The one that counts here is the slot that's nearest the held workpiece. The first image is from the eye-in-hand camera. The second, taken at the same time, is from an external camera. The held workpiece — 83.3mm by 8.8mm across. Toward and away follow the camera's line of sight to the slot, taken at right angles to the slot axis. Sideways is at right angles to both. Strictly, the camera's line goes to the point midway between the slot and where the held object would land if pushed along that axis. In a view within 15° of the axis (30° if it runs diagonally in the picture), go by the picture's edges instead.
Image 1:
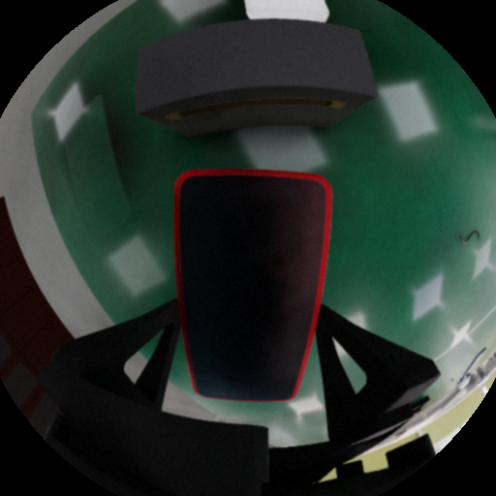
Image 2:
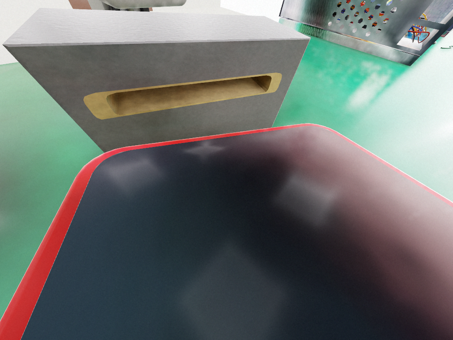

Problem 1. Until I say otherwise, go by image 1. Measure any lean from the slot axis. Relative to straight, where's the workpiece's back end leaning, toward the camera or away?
It's leaning toward the camera.
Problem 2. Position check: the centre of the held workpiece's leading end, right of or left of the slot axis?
Left
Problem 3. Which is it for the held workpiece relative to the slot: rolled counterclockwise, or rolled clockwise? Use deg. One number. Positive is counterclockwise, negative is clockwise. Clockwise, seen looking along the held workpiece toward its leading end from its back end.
-2
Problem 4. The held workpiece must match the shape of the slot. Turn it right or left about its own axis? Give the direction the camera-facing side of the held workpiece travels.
Left
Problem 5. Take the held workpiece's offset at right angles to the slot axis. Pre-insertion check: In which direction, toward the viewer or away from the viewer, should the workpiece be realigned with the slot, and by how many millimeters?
Away from the viewer, 1.8 mm
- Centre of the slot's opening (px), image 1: (254, 103)
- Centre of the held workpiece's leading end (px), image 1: (253, 169)
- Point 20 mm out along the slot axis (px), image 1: (257, 137)
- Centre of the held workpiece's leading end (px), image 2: (227, 140)
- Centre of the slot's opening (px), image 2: (203, 92)
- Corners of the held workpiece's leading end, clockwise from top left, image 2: (106, 146), (310, 120), (302, 137), (120, 167)
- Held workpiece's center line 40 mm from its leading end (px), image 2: (298, 259)
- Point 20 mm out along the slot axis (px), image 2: (218, 115)
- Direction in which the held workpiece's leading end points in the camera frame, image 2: [-0.32, -0.68, 0.66]
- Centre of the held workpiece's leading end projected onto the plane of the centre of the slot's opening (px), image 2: (196, 89)
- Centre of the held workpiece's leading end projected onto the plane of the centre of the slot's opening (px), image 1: (247, 102)
